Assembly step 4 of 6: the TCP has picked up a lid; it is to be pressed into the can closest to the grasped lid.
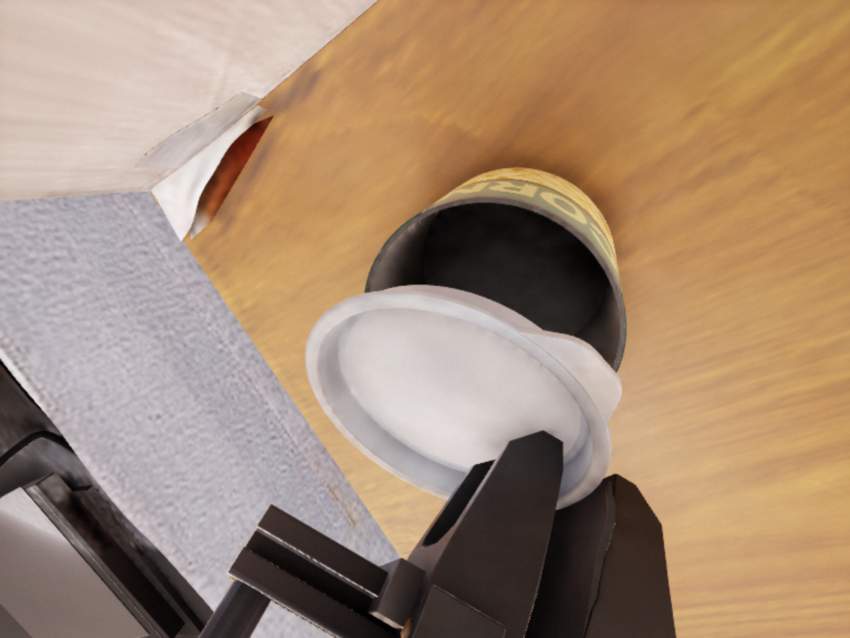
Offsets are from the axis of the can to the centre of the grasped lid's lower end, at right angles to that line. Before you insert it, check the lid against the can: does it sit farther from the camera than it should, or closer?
Farther
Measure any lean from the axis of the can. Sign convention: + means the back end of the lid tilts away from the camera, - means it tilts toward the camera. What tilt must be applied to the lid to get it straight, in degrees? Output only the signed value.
-19
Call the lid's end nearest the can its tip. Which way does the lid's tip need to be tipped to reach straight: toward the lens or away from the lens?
Away from the lens, by 19°.
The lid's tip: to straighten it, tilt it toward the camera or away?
Away, by 19°.
